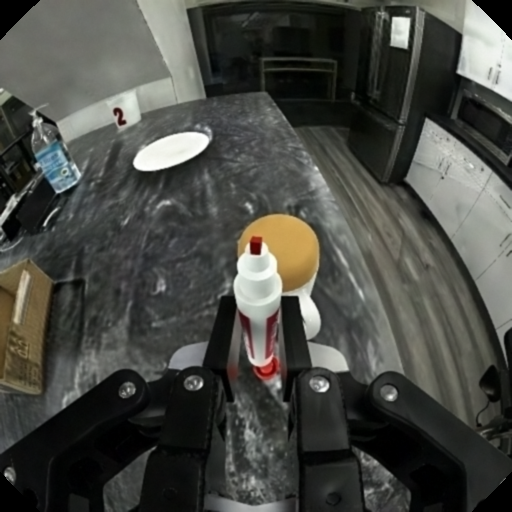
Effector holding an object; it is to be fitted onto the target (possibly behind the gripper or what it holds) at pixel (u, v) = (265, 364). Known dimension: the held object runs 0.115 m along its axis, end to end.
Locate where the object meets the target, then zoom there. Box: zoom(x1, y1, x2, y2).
zoom(220, 300, 320, 400)
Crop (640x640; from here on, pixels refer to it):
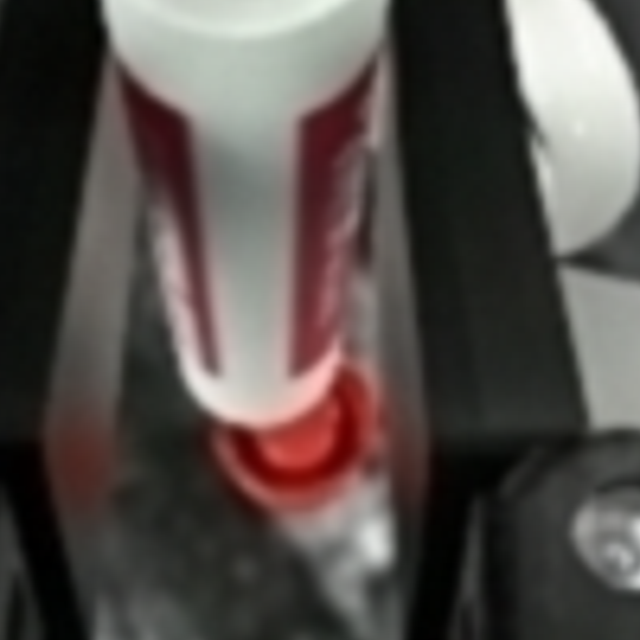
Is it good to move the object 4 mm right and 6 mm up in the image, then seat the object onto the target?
No. That move goes the wrong way. Swing the object's upper end 3° down in the image, pivoting on its bottom. Move the object 4 mm right and 6 mm down in the image. Then push it straight on.
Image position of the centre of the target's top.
(292, 411)
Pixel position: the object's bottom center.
(258, 353)
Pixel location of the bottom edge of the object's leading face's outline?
(259, 427)
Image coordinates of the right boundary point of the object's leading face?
(336, 352)
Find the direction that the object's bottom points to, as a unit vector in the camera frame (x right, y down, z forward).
[0.03, 0.64, 0.77]
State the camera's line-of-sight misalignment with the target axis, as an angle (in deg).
10
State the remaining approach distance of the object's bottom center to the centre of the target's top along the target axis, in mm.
Unclear when looking along the axis: about 0 to 10 mm. A look from the side would help.
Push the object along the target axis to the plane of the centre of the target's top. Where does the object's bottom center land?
(259, 357)
